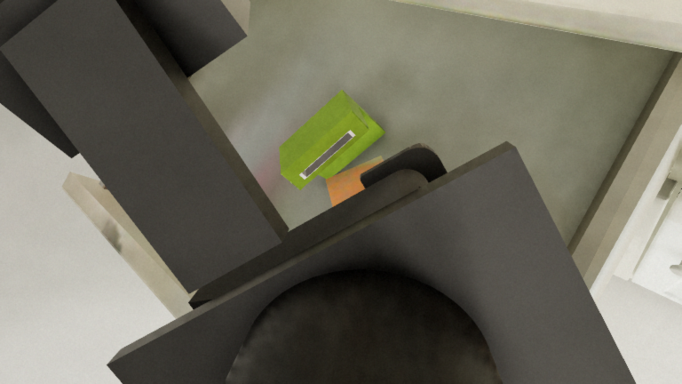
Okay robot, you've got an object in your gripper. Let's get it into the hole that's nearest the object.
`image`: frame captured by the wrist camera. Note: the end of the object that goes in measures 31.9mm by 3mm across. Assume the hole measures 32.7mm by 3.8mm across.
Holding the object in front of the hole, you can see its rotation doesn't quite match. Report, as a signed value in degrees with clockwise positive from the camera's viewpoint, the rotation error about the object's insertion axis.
+17.5 degrees
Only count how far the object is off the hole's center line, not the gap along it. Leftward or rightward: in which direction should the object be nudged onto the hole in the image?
Leftward
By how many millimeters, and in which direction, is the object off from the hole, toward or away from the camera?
11.0 mm away from the camera
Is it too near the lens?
No
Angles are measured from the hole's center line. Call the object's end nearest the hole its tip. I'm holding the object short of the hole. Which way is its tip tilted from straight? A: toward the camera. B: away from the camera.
A
